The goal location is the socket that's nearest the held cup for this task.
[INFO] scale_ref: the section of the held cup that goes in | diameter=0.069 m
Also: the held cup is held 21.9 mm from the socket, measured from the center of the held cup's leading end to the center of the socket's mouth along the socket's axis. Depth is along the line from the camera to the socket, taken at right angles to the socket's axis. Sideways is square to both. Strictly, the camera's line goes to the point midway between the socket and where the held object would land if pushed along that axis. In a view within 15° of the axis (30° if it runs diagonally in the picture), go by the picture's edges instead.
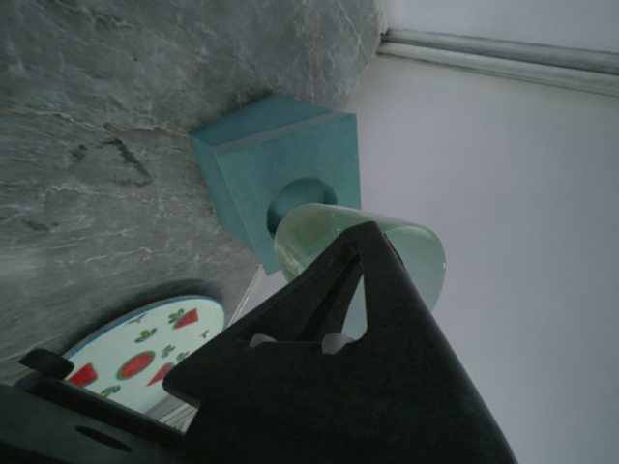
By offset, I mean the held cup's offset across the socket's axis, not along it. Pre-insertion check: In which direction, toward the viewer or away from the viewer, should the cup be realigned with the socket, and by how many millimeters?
Toward the viewer, 3.6 mm

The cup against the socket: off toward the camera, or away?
away

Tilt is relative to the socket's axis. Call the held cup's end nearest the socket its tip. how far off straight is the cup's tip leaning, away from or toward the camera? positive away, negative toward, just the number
+7°

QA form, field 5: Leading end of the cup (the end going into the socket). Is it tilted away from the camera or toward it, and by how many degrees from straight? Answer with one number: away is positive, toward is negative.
7°

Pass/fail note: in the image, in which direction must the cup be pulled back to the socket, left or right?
Right

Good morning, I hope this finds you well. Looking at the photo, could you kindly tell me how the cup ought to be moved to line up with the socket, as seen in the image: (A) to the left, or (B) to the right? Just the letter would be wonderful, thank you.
B
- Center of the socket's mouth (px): [304, 215]
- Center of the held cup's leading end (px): [308, 238]
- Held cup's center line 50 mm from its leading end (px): [340, 265]
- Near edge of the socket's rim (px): [280, 189]
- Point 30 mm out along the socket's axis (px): [320, 231]
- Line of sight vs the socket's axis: 36 degrees
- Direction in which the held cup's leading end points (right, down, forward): [-0.42, -0.33, 0.84]
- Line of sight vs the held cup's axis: 33 degrees
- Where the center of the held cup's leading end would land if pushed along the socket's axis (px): [298, 226]
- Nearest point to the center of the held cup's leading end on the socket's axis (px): [315, 226]
